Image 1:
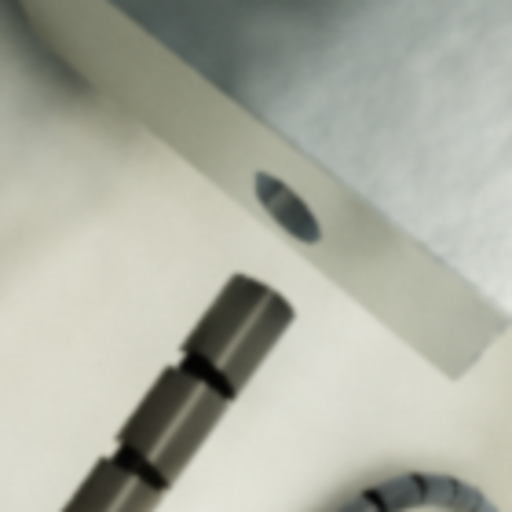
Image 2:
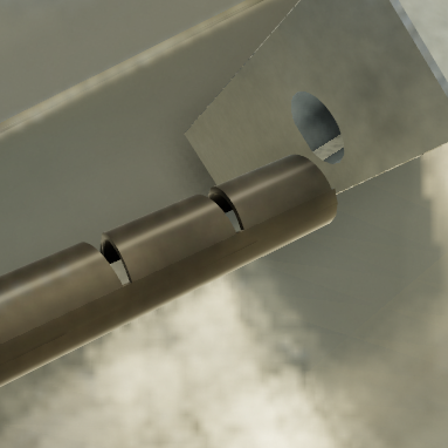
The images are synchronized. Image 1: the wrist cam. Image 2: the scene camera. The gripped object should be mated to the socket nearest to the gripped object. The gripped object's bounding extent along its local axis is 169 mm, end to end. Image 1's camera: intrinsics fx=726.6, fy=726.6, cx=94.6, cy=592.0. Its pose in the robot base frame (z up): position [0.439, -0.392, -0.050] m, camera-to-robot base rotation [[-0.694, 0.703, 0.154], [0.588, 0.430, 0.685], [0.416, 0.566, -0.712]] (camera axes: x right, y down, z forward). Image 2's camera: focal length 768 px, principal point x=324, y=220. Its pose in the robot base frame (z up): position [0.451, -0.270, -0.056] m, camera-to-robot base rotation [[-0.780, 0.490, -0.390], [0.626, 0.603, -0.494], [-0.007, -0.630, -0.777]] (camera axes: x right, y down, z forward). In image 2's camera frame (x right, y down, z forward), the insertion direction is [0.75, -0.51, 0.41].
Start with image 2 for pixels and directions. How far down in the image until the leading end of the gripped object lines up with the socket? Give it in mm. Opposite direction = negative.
-6.7
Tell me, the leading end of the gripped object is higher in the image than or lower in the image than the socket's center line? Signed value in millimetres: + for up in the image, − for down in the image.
-6.7
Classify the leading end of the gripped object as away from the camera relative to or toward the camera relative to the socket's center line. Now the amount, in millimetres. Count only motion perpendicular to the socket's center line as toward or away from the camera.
Toward, 3.6 mm
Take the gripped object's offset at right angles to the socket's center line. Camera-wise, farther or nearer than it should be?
Nearer
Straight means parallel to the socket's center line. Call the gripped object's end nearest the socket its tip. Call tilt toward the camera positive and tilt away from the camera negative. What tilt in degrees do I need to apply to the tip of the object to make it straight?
+8°
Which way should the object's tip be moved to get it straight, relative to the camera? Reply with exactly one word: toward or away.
toward
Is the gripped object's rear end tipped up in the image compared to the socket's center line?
Yes
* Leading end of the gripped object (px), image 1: x=267, y=291
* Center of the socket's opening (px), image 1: x=285, y=209
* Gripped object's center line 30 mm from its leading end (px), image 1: x=140, y=466
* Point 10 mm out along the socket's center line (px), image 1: x=231, y=270
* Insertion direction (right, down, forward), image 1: [0.67, -0.72, -0.18]
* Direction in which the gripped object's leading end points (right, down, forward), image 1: [0.59, -0.81, -0.03]
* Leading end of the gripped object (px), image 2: x=312, y=187
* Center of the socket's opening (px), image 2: x=317, y=128
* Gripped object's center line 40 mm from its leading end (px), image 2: x=34, y=314
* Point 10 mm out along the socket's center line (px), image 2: x=263, y=161
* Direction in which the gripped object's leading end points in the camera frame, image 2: [0.75, -0.37, 0.54]
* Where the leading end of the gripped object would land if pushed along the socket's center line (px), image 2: x=351, y=162
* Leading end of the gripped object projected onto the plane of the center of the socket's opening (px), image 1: x=305, y=249
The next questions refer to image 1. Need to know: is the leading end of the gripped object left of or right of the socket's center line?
Right
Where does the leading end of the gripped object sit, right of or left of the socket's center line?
Right
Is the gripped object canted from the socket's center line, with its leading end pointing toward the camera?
No
